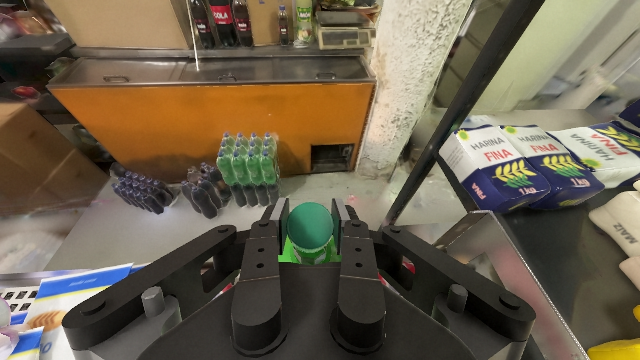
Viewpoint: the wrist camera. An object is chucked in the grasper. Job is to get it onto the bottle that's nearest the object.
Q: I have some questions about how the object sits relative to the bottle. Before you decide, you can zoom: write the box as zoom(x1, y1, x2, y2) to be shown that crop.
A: zoom(250, 190, 350, 290)
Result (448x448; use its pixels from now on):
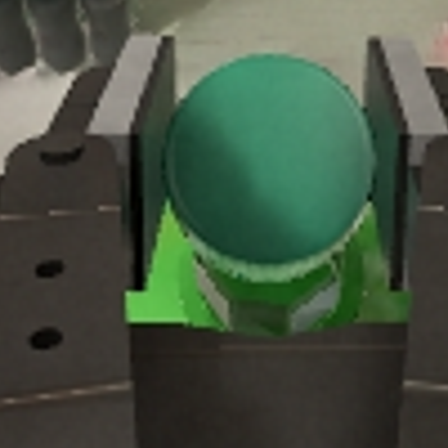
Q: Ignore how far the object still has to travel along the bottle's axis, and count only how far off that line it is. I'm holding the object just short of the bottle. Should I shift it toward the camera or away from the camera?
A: I should shift it toward the camera.
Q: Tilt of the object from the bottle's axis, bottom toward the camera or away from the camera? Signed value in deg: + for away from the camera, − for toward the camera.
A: 17
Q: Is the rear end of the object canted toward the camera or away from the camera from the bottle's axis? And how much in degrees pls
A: 17° toward
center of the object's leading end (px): (269, 175)
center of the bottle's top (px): (272, 237)
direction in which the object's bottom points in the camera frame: [-0.04, 0.39, 0.92]
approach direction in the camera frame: [-0.04, 0.64, 0.77]
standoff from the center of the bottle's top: 14 mm
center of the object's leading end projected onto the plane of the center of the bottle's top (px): (269, 215)
